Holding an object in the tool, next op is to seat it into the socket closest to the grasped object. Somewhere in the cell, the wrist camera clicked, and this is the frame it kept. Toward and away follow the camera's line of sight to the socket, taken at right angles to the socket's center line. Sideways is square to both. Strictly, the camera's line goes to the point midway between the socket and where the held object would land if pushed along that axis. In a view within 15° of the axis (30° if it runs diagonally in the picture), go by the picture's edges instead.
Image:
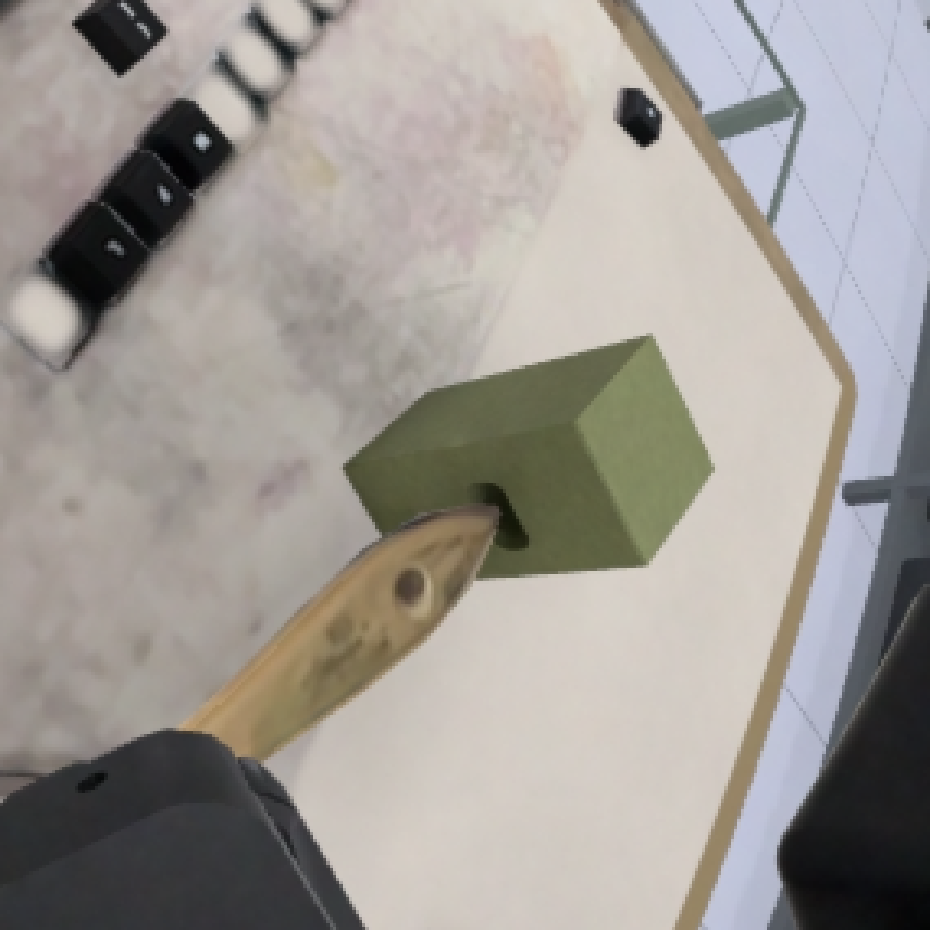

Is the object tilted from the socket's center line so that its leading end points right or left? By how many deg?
3 deg right
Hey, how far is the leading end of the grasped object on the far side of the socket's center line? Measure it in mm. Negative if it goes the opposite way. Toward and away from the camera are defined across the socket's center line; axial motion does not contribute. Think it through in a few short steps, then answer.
Leading end at [492, 509], socket at [498, 516]
Gap along the axis ≈ 2.1 mm
Pushed straight in, it lands at [497, 504]
Its miss has a component of 8.5 px closer to the camera
Scale that way ≈ 2.9 px/mm
Offset = 8.5 / 2.9 = 2.9 mm
Answer: -2.9
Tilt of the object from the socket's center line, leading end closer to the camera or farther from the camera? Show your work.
If it were straight, the object would be seen about 51° from end-on
It's seen about 48° from end-on
Its tail end leans 51 - 48 = 3° closer to the camera, so its leading end points farther from the camera
Answer: Farther
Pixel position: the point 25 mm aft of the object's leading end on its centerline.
[425, 571]
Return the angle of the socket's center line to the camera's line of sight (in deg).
51
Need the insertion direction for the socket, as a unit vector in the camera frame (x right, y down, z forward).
[0.62, -0.48, 0.62]
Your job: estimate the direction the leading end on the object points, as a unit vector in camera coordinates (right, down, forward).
[0.65, -0.41, 0.64]
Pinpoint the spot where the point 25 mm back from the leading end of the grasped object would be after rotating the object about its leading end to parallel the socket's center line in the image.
[427, 578]
